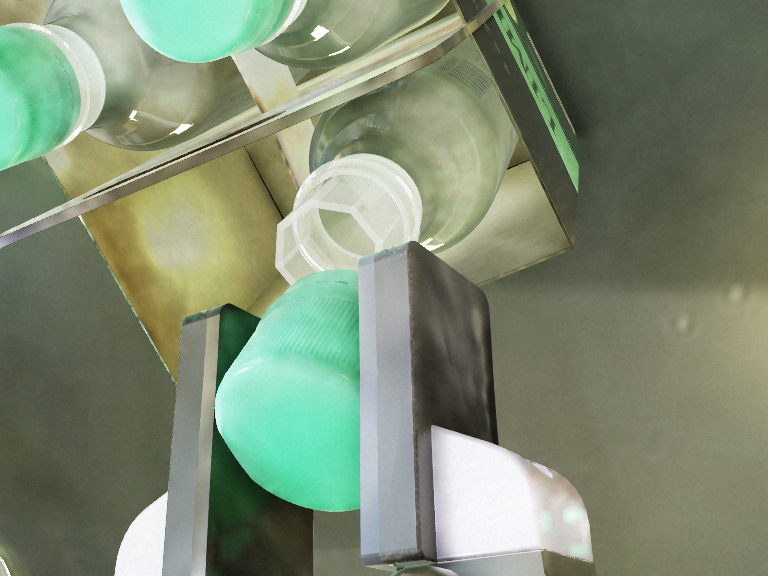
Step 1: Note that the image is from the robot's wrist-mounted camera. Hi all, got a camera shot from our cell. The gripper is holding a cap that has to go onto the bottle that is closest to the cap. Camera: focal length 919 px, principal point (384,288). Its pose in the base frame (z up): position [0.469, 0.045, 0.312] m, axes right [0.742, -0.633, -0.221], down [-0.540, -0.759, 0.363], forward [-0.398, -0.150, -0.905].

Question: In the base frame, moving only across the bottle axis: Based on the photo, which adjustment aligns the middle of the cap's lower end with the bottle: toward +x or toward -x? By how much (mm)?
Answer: -x, 11 mm
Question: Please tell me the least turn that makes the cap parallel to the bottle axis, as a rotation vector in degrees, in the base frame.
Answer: [-6, 10, 0]
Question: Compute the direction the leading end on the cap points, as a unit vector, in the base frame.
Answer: [0.18, 0.10, -0.98]
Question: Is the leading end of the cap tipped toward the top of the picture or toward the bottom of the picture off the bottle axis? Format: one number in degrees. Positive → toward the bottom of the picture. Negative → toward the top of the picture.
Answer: -11
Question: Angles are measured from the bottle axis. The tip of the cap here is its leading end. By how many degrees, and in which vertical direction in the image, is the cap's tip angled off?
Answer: 11° up
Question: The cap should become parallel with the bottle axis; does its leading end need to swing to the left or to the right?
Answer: Left
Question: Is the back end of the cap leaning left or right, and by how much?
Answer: Left, 4°
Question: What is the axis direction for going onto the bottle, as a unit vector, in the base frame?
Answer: [0.00, 0.00, -1.00]
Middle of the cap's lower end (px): (357,344)
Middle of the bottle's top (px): (327,254)
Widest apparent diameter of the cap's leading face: 179 px
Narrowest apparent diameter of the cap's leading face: 135 px
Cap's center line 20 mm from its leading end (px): (306,437)
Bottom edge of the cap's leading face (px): (363,413)
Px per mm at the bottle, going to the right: 5.4
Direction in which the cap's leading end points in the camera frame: [0.29, -0.53, 0.80]
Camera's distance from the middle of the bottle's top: 16.5 cm
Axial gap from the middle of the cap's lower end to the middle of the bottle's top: 35 mm
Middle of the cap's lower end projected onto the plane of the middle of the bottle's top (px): (406,261)
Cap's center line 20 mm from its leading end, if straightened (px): (316,413)
